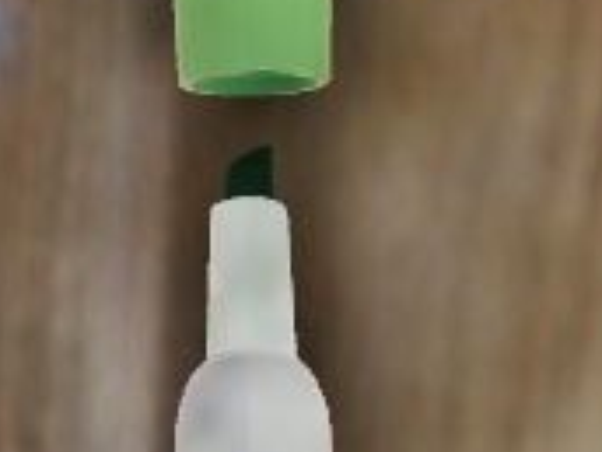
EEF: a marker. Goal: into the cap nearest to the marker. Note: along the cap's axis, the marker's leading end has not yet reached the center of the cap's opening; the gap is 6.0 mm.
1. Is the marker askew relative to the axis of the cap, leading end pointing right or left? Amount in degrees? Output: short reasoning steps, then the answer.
Leading end at (256, 146)
20 mm back along its center line: (259, 332)
If it were straight, that would be at (260, 338)
The difference has a component of 0.9 px left
At about 9.47 px/mm, that's 0.9 / 9.47 = 0.1 mm
Its rear end leans asin(0.1 / 20) = 0° that way
Answer: 0 degrees
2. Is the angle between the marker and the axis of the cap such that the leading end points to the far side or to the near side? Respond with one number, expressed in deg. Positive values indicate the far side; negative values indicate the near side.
14
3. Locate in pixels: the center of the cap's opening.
(254, 84)
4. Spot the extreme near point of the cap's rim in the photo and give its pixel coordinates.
(254, 73)
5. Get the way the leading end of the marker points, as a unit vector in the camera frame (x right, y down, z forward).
[-0.02, -0.99, 0.10]
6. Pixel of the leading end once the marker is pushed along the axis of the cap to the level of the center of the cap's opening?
(254, 87)
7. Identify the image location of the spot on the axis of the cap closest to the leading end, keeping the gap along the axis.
(255, 144)
